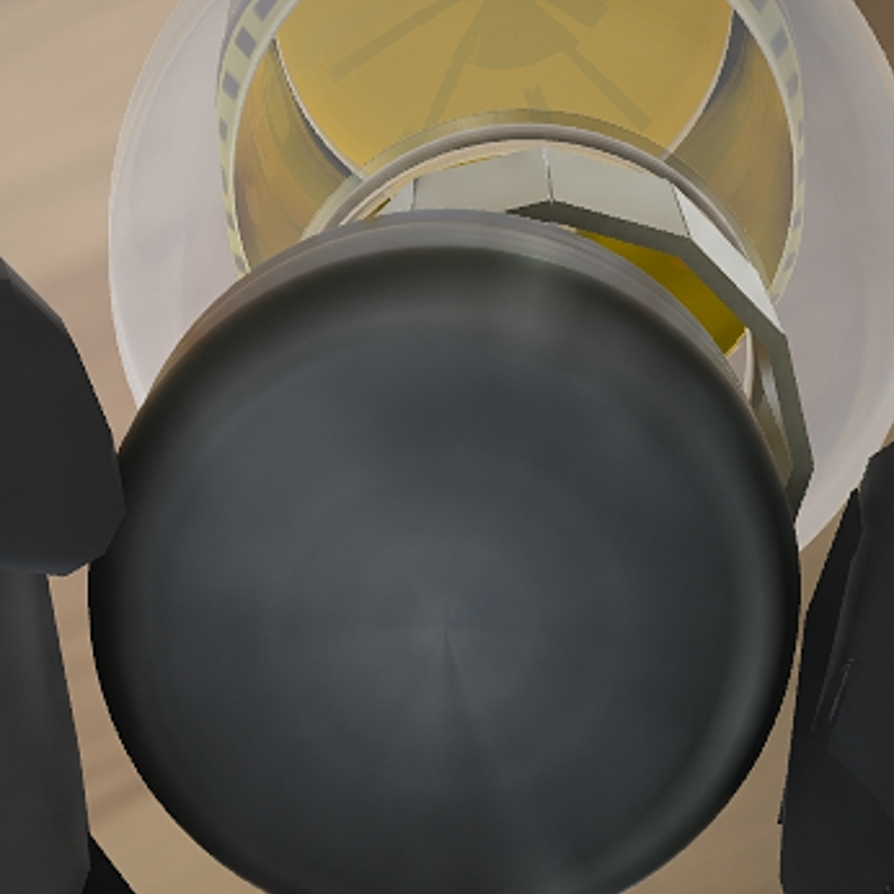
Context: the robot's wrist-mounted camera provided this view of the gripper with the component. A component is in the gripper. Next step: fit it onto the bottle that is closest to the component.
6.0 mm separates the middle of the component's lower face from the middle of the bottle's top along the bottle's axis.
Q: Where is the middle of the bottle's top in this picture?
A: [544, 463]

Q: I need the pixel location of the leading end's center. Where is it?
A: [448, 528]

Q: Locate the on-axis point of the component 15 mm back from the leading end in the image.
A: [446, 599]

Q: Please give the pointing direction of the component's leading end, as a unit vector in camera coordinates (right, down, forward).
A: [-0.04, -0.23, 0.97]

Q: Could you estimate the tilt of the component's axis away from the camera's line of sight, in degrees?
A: 15.8 deg

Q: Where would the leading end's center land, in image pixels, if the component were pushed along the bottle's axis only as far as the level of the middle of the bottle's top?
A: [449, 494]

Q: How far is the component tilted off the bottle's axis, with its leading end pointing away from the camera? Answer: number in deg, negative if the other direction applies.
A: 6.0

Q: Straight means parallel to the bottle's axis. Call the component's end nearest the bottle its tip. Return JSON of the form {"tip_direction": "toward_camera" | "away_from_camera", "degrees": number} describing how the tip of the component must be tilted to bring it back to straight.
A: {"tip_direction": "toward_camera", "degrees": 6.0}

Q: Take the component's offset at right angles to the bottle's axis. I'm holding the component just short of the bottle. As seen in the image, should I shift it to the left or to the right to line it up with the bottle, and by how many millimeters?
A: To the right, 6.3 mm

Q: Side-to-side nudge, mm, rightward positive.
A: 6.3 mm

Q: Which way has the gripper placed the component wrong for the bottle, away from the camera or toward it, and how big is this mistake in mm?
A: Away from the camera, 2.0 mm.

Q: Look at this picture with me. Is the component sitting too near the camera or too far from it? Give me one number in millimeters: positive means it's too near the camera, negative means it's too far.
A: -2.0 mm
